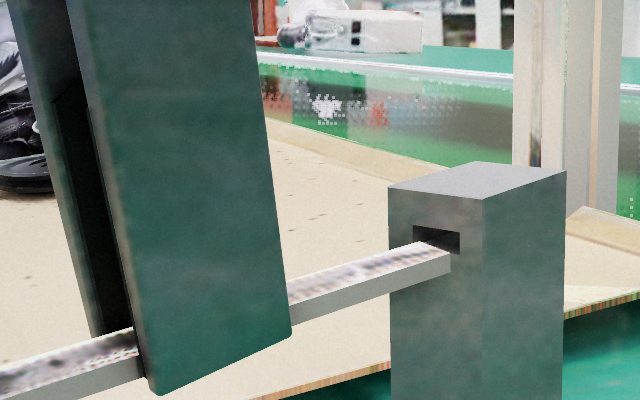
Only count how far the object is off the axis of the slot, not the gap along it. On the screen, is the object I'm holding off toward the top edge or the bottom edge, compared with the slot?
bottom
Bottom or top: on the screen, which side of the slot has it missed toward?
bottom
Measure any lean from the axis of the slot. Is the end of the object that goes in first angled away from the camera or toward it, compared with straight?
toward
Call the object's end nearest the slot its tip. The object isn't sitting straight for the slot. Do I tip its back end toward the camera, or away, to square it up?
Toward
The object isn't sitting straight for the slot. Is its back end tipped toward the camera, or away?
Away
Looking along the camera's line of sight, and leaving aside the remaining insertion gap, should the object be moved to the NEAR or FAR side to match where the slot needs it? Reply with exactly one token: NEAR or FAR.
FAR
